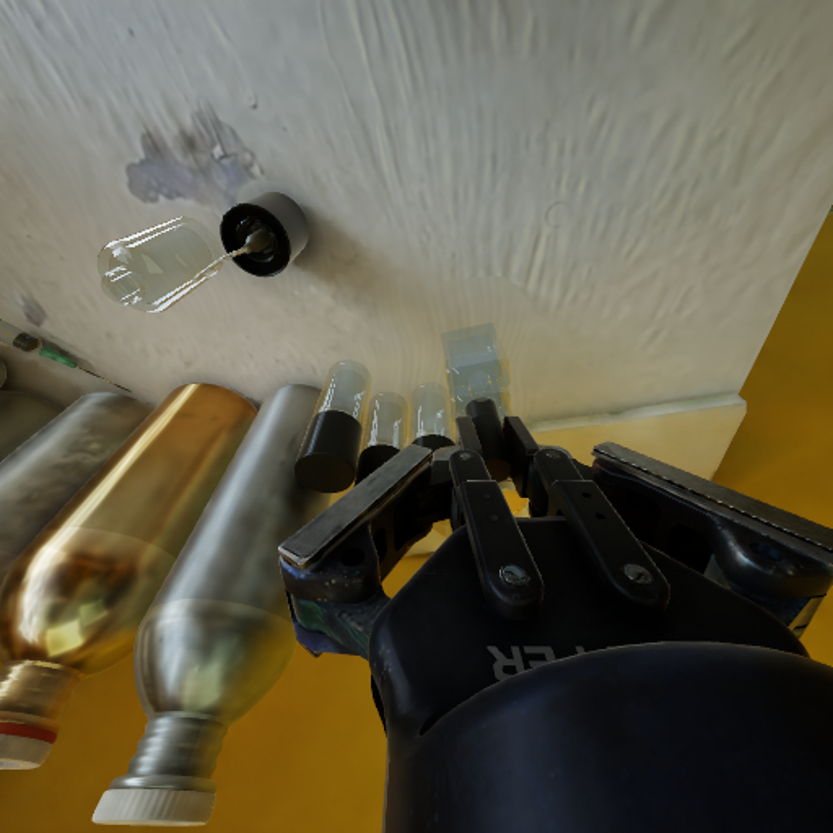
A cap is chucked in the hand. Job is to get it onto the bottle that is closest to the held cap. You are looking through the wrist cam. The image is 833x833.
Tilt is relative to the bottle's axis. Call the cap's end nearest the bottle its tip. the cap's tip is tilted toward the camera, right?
yes
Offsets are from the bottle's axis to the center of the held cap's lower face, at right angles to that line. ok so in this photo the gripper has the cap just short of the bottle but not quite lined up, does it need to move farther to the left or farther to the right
farther to the right
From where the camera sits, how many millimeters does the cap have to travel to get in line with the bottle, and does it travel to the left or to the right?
4 mm, to the right
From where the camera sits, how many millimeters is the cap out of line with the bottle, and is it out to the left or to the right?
4 mm, to the left
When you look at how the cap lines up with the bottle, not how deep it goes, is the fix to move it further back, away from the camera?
No
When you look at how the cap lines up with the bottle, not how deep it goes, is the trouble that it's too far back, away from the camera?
Yes
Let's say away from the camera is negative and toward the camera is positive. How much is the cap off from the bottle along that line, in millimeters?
-6 mm
